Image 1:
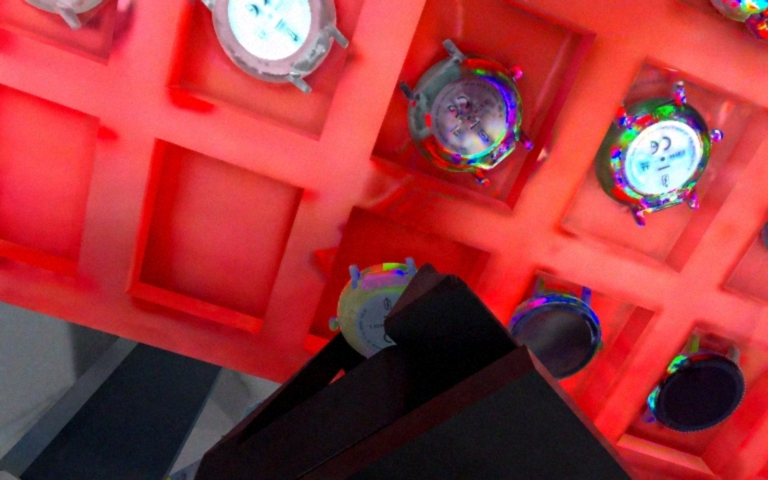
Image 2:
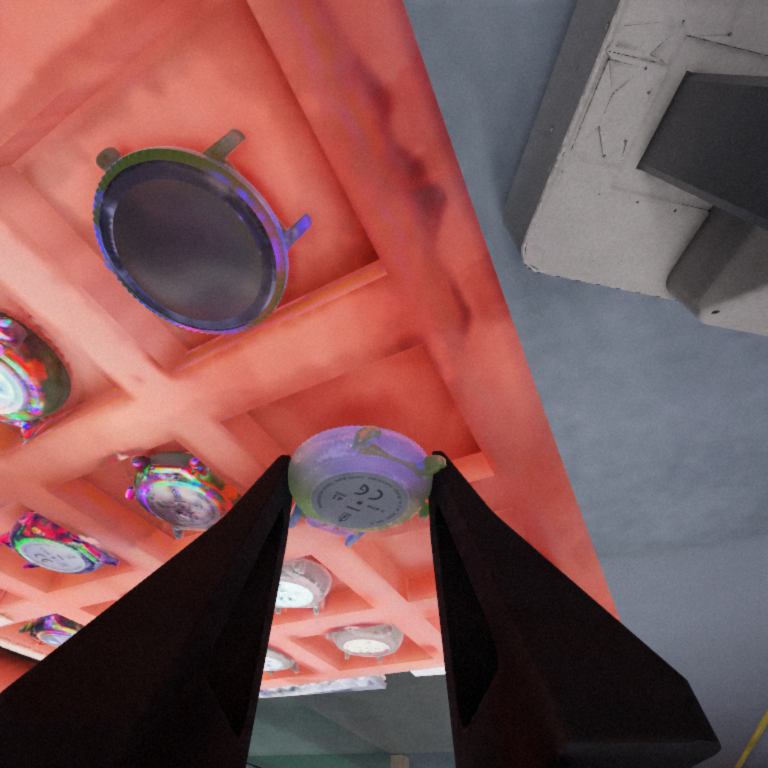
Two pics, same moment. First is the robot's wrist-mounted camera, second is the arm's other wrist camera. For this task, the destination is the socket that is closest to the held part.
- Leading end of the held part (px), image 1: x=392, y=309
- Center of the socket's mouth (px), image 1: x=393, y=302
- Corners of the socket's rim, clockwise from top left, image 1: x=352, y=204, x=492, y=252, x=428, y=386, x=302, y=347
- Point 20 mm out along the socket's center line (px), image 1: x=395, y=327
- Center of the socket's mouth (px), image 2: x=362, y=449
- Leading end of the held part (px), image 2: x=361, y=470
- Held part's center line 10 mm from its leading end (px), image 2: x=360, y=499
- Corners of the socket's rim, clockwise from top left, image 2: x=218, y=421, x=423, y=339, x=495, y=476, x=322, y=521
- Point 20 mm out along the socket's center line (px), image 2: x=356, y=504
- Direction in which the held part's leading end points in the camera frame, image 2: [-0.01, -0.64, 0.77]
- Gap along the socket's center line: 8 mm
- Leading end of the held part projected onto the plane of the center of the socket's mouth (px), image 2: x=363, y=451
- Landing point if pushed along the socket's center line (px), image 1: x=391, y=301

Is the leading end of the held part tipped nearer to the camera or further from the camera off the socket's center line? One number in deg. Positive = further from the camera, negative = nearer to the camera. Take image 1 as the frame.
-1

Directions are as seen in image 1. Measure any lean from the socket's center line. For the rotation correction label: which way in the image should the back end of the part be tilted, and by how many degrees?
Right, 3°

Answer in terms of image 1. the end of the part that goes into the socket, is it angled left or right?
right

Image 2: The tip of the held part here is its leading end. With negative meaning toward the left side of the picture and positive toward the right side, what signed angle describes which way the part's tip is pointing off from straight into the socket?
-3°

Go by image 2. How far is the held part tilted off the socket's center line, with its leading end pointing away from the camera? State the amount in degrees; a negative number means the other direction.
-1
